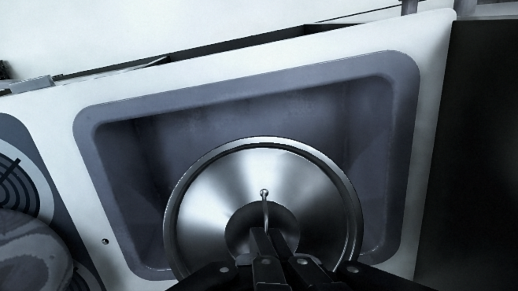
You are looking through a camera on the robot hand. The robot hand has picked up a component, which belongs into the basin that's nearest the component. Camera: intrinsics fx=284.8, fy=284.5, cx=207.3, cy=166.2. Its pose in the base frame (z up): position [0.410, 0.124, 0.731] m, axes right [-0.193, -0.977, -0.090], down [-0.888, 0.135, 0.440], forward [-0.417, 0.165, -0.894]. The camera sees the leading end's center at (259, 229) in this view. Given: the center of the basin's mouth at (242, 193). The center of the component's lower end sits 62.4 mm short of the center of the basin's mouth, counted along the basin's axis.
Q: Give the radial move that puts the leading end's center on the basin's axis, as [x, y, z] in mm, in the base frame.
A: [-9.9, 10.9, 0.0]
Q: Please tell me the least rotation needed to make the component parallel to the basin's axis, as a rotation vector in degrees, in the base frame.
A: [-6, -15, 0]
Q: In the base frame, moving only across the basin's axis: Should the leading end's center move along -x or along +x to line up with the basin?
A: -x
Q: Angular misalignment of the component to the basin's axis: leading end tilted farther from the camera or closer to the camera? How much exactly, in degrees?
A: Farther, 15°
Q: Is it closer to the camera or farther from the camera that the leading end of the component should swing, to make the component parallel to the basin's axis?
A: Closer
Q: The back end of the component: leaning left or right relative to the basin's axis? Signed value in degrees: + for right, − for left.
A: 5
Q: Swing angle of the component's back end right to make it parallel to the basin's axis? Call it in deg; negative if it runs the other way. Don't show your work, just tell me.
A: -5
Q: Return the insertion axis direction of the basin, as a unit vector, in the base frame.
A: [0.00, 0.00, -1.00]
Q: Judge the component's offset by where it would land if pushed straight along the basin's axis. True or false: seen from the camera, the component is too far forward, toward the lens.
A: True
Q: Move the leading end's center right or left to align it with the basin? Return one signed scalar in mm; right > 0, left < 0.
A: -10
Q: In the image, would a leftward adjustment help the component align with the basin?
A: Yes
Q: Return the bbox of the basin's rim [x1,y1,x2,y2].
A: [86, 71, 396, 271]
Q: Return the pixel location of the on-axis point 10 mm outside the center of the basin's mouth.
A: (243, 199)
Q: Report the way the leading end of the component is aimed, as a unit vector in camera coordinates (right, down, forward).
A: [0.03, -0.18, 0.98]
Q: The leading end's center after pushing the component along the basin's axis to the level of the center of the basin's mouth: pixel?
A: (254, 181)
